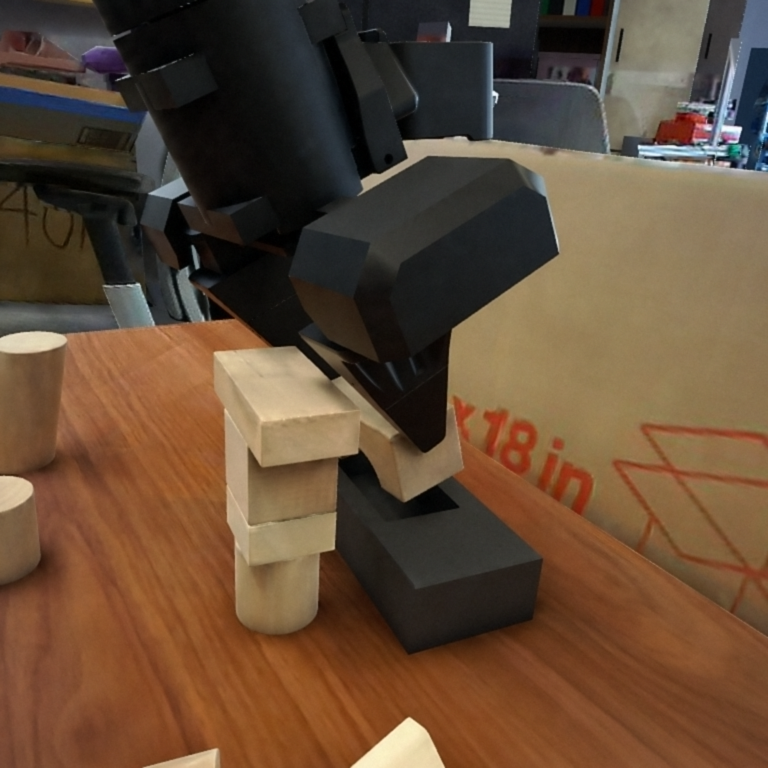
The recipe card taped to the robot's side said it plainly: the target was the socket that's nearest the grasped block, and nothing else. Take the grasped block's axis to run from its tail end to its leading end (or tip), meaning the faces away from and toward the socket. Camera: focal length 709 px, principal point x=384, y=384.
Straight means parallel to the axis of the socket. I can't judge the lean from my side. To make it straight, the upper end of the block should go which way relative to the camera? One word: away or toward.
away

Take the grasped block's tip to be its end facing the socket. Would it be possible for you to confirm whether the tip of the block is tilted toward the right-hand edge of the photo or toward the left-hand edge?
It is tilted toward the right-hand edge.

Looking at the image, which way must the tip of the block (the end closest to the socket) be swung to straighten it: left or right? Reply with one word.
left

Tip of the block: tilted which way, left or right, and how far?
14° to the right

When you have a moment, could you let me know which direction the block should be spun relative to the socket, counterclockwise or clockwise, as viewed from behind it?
Clockwise

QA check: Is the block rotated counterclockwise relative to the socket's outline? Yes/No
Yes

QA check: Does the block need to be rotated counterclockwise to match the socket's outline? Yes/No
No
